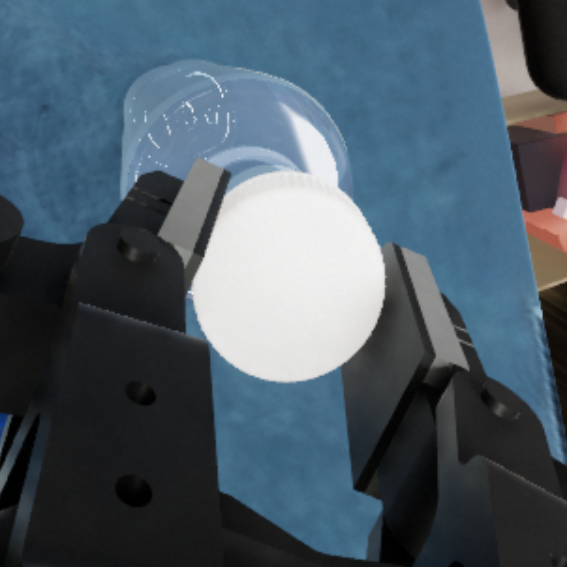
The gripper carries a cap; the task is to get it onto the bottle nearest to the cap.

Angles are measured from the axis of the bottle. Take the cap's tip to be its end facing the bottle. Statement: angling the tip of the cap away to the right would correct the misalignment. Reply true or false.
false

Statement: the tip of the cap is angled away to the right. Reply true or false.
true

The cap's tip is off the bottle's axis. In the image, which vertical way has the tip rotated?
Down

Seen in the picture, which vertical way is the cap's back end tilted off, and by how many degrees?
Up, 3°

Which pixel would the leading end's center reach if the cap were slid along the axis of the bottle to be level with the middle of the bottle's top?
(250, 215)

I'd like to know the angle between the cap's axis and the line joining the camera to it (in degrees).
14°

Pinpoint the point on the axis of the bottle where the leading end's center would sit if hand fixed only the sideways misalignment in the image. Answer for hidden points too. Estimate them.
(282, 263)

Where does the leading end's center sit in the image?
(285, 261)

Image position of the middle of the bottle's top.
(248, 217)

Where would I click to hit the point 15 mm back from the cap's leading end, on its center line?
(290, 285)

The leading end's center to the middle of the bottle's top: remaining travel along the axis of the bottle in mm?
35 mm
